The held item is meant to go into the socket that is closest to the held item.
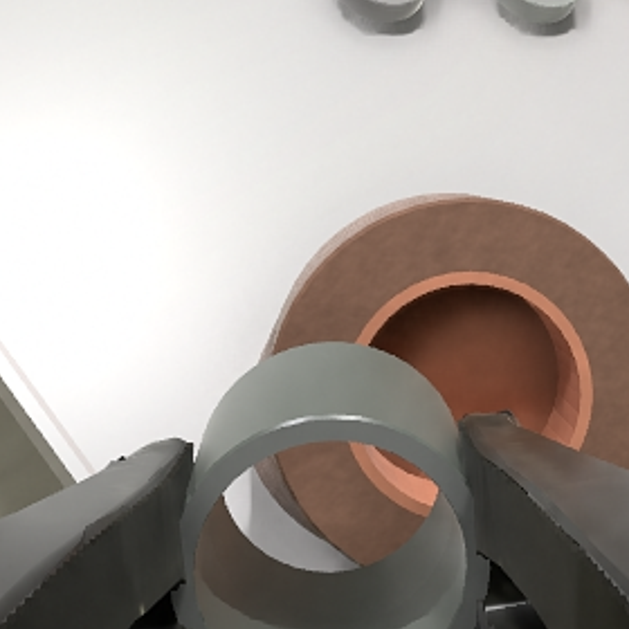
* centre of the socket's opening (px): (468, 397)
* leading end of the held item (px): (332, 467)
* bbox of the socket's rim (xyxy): [353, 283, 580, 511]
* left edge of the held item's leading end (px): (198, 471)
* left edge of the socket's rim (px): (353, 401)
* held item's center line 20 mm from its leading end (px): (331, 560)
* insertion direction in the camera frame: [-0.13, -0.05, 0.99]
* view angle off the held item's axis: 22 degrees
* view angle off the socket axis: 14 degrees
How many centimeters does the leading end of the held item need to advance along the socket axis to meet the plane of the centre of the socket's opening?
Unclear when looking along the axis: about 3.00 to 4.60 cm. A look from the side would settle it.
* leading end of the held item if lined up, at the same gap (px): (514, 463)
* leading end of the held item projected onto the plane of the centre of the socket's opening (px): (325, 400)
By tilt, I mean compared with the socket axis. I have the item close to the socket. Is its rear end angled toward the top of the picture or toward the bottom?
Bottom
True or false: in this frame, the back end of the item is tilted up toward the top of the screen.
False
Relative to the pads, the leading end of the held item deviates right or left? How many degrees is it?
0 degrees
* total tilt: 7 degrees
